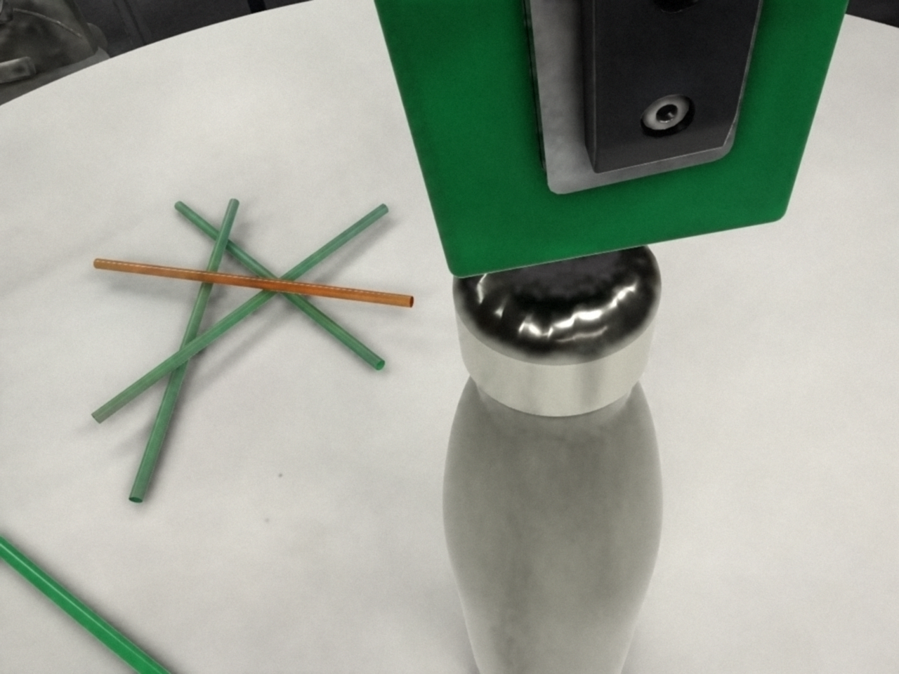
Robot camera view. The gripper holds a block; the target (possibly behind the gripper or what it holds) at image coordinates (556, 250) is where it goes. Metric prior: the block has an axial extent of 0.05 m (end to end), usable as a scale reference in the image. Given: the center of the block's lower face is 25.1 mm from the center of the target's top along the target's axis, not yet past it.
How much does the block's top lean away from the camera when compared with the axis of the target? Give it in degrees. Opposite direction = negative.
-6

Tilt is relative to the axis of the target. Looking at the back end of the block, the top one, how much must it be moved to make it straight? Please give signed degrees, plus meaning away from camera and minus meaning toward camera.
+6°

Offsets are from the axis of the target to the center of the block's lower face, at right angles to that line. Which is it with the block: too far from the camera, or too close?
Too close to the camera, 1.4 mm.

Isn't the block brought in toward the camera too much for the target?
Yes

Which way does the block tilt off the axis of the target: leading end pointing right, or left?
right

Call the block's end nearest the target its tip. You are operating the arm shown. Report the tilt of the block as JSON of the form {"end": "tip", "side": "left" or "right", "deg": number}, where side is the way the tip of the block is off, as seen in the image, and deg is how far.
{"end": "tip", "side": "right", "deg": 4}

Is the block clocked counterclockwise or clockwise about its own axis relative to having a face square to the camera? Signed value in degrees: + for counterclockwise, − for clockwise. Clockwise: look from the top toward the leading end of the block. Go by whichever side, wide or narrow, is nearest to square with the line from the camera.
+10
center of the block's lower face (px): (584, 147)
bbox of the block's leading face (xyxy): [430, 35, 787, 284]
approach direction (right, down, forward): [0.10, 0.64, 0.76]
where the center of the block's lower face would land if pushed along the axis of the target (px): (578, 255)
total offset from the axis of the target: 4.5 mm
